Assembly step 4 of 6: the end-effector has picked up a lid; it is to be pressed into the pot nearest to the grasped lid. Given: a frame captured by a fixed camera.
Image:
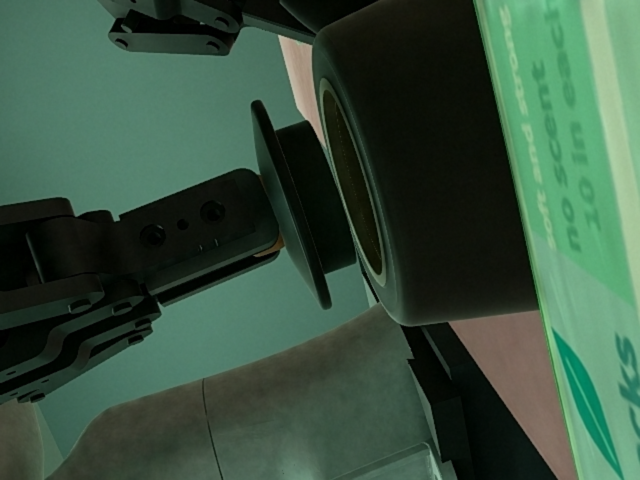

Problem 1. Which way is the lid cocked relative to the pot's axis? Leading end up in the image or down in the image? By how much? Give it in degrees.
3° up

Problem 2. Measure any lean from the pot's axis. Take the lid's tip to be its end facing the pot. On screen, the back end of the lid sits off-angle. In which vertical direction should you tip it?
Up

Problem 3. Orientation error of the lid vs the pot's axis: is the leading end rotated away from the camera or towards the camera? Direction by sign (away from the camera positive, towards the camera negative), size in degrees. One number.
-1

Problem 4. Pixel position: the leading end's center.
(331, 192)

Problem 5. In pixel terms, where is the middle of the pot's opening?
(351, 183)

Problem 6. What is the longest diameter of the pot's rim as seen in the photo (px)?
193

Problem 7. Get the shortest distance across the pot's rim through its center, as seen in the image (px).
25

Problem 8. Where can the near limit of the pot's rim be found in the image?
(364, 179)

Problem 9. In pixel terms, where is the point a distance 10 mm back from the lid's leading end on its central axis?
(297, 203)

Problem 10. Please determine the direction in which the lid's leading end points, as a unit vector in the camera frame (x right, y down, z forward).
[0.94, -0.33, 0.05]

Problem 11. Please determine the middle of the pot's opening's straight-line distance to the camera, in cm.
21.8 cm

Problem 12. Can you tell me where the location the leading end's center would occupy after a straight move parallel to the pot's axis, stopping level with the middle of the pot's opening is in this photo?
(352, 185)

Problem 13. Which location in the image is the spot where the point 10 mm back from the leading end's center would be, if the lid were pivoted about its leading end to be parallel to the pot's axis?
(296, 202)
